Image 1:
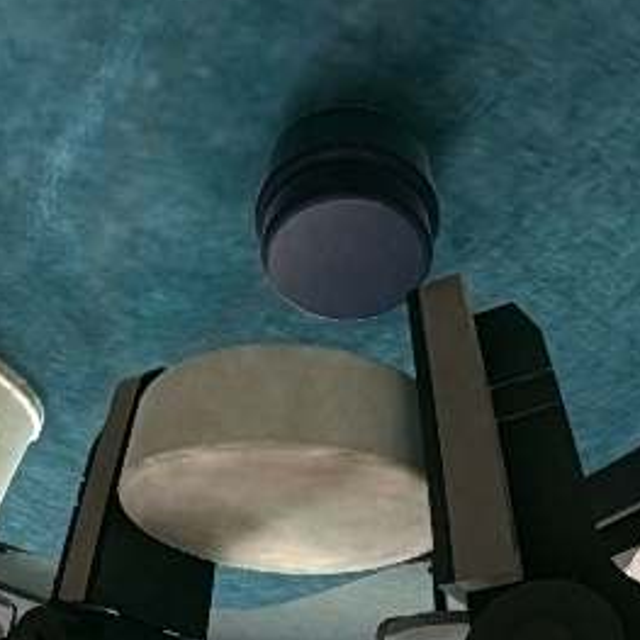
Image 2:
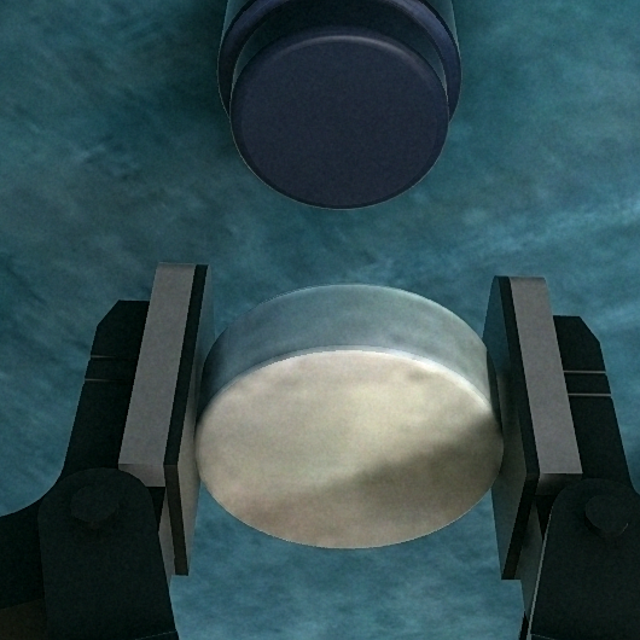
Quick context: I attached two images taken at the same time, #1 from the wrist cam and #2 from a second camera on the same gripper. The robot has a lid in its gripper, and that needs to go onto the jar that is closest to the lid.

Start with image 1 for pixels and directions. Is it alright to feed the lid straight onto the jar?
Not yet. Move the lid 7.2 mm to the right and 9.1 mm away from the viewer. Then guide it straight on.
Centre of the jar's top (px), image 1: [346, 265]
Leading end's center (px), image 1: [293, 440]
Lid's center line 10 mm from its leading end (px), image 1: [288, 511]
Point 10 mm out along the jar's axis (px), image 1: [346, 301]
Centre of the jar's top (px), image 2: [339, 128]
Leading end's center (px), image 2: [350, 389]
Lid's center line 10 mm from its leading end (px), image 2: [349, 445]
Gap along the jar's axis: 44.7 mm
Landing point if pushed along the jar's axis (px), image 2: [350, 187]
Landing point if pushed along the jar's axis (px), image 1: [310, 226]
